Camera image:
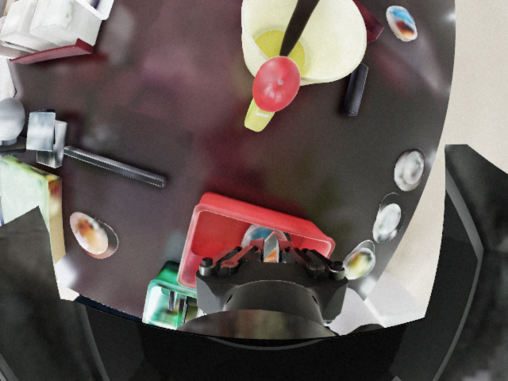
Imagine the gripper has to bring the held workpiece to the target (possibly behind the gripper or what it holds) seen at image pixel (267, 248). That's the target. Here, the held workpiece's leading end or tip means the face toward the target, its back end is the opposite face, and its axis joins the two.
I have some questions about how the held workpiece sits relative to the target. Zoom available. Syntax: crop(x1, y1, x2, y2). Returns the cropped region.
crop(200, 180, 300, 280)
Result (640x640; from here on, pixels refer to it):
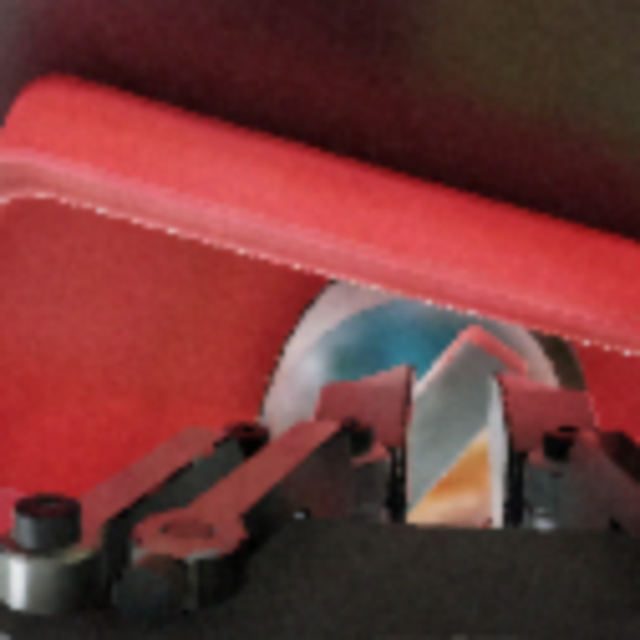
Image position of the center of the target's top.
(429, 436)
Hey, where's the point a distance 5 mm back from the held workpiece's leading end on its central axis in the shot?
(435, 426)
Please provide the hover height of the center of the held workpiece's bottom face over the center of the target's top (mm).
15 mm
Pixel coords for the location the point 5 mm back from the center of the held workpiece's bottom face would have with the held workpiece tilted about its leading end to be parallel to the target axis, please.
(441, 428)
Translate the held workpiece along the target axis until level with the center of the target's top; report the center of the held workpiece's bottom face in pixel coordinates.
(420, 371)
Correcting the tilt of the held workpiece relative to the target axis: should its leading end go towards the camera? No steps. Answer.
Yes
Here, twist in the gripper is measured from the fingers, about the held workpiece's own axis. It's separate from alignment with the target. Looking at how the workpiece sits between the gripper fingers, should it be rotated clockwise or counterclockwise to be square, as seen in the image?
Counterclockwise
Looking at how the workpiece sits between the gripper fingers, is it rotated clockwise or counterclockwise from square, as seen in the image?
Clockwise
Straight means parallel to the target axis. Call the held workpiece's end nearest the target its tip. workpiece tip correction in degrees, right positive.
-10
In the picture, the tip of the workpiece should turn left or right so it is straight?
left
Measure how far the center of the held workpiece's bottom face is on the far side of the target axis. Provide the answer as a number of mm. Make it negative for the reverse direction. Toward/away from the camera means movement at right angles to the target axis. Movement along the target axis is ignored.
-14
